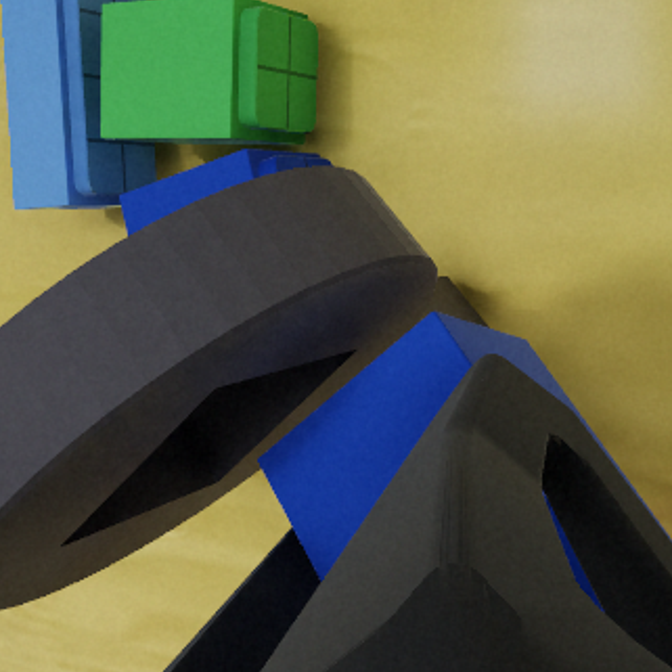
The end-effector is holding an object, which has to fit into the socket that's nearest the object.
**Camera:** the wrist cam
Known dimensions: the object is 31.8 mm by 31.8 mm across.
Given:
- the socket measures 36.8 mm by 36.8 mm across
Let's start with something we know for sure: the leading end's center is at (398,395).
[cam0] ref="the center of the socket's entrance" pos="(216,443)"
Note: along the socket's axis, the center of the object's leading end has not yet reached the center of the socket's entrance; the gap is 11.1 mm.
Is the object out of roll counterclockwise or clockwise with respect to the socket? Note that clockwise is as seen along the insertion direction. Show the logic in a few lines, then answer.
Across its leading end, its midline runs from (319,461) to (484,325)
Matched to the socket, that would run from (327,460) to (477,324)
So it's rolled about 7° clockwise
=> Clockwise
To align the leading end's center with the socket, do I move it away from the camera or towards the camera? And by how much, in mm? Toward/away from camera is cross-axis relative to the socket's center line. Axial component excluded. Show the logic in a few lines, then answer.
Leading end at (398,395), socket at (216,443)
Gap along the axis ≈ 11.1 mm
Pushed straight in, it lands at (351,334)
Its miss has a component of 7.6 px towards the camera
Scale that way ≈ 1.52 px/mm
Offset = 7.6 / 1.52 = 5.0 mm
=> Away, 5.0 mm
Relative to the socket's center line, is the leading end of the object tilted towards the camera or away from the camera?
Away
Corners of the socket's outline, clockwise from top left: (215,388), (358,348), (218,482), (58,548)
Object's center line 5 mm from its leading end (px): (417,425)
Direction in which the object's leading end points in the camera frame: [-0.47, -0.75, 0.46]
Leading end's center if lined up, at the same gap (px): (259,505)
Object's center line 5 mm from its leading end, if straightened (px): (420,424)
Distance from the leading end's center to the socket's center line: 25.4 mm
